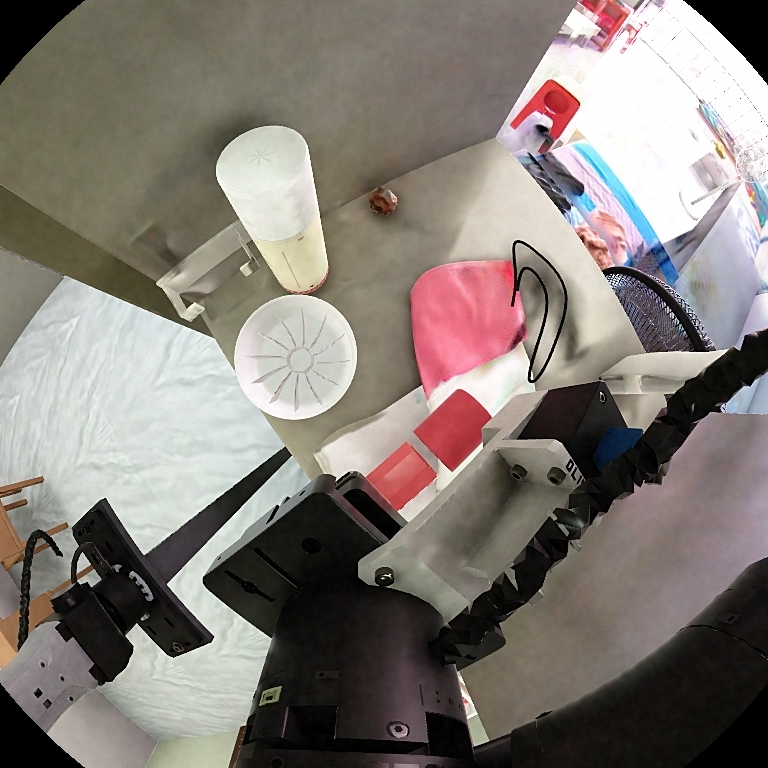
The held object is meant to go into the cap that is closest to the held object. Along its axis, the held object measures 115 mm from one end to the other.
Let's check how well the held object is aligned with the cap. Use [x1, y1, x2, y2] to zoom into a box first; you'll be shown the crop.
[360, 410, 460, 510]
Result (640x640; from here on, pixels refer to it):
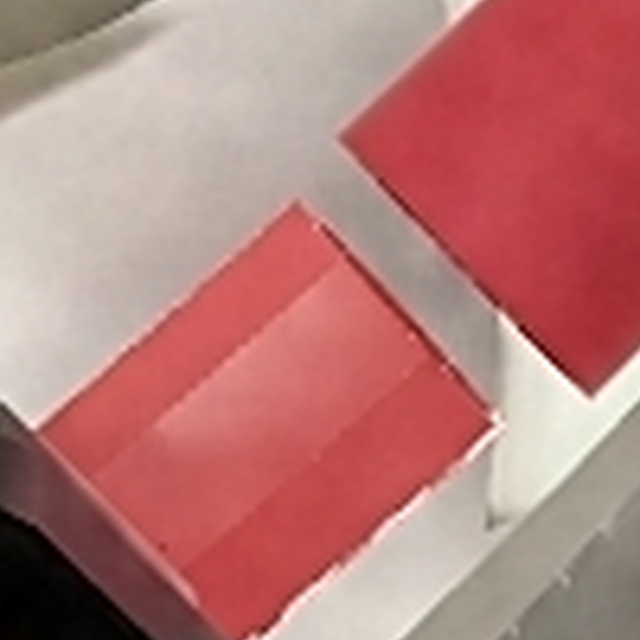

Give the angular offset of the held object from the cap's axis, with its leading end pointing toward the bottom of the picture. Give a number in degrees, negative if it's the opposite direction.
+1.8

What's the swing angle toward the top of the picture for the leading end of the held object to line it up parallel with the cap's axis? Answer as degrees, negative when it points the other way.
+1.8

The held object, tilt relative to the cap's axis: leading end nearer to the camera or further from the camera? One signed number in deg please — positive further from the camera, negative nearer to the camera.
-0.9

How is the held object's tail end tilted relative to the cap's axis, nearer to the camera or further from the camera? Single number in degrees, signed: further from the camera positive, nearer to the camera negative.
+0.9
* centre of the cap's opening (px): (462, 268)
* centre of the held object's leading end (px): (403, 315)
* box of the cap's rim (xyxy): [342, 142, 582, 392]
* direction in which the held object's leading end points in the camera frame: [0.74, -0.67, 0.02]
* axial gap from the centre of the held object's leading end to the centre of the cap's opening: 6.7 mm
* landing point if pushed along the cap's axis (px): (458, 262)
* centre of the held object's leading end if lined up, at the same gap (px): (409, 319)
